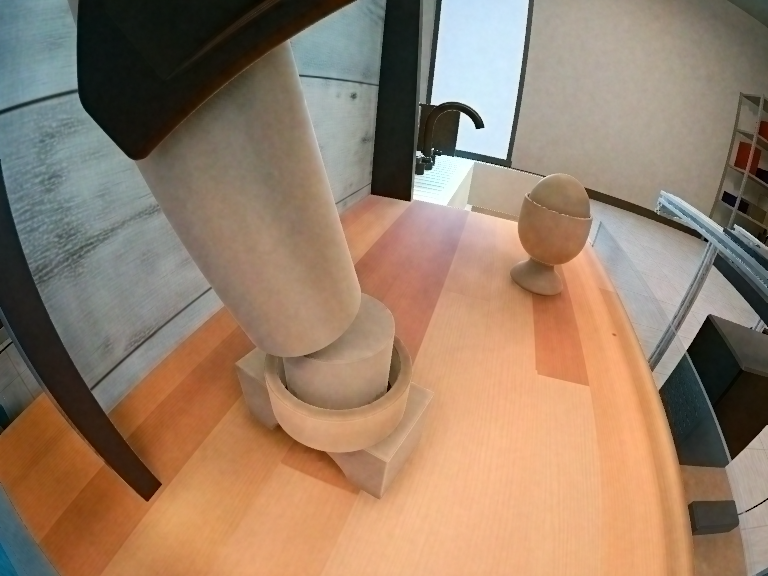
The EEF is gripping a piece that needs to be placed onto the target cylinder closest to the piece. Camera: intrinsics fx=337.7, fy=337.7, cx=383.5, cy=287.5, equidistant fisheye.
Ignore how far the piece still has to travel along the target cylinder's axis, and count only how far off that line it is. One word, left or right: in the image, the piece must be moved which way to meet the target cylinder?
right
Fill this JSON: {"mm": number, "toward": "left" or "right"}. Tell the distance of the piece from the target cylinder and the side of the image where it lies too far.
{"mm": 8, "toward": "left"}
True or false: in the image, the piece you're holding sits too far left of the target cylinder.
True
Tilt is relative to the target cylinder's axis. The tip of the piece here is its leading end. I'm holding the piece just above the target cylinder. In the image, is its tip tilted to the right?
Yes
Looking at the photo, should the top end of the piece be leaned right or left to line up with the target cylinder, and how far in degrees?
Right, 15.8°
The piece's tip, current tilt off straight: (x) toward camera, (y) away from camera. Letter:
y
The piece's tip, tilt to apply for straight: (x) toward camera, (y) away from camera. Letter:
x
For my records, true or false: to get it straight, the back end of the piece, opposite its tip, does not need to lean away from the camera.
False
